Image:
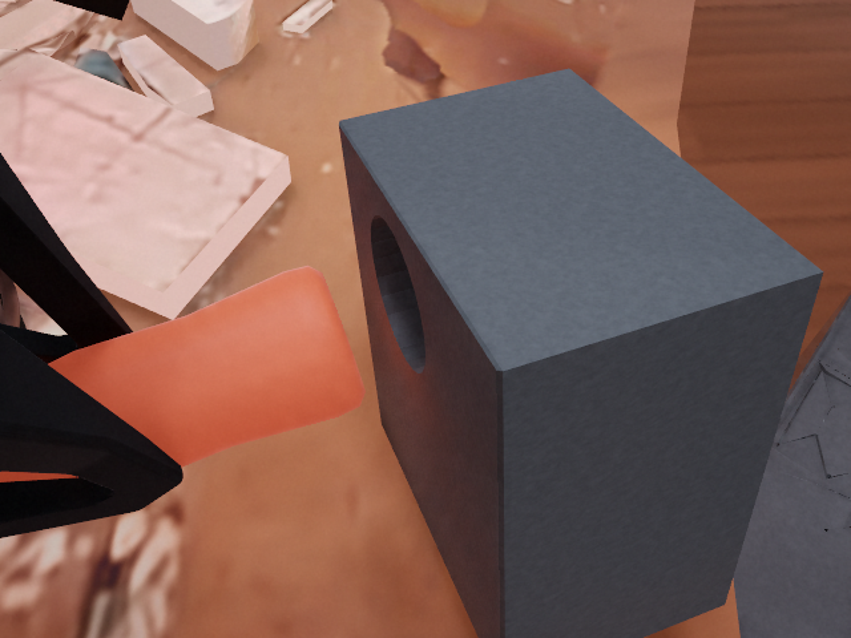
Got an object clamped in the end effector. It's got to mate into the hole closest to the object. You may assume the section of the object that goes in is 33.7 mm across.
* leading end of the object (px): (343, 332)
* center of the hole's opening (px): (396, 294)
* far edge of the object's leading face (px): (341, 331)
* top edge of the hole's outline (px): (374, 215)
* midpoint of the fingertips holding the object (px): (143, 425)
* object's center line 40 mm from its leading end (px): (167, 396)
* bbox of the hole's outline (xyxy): [370, 215, 425, 373]
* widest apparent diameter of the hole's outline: 164 px
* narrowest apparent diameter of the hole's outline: 33 px
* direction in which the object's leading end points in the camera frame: [0.93, -0.34, 0.12]
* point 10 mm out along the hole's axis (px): (351, 307)
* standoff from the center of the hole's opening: 11.8 mm
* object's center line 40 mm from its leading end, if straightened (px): (160, 385)
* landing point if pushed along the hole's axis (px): (394, 318)

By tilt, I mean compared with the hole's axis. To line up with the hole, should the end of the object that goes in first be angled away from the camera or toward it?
away

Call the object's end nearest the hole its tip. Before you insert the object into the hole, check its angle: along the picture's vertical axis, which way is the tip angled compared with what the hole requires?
Up

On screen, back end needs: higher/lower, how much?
Higher, 4°

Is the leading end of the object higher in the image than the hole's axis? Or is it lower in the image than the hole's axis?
lower

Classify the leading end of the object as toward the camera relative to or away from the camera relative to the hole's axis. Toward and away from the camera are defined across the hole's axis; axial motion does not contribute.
away

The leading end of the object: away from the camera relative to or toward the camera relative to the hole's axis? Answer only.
away
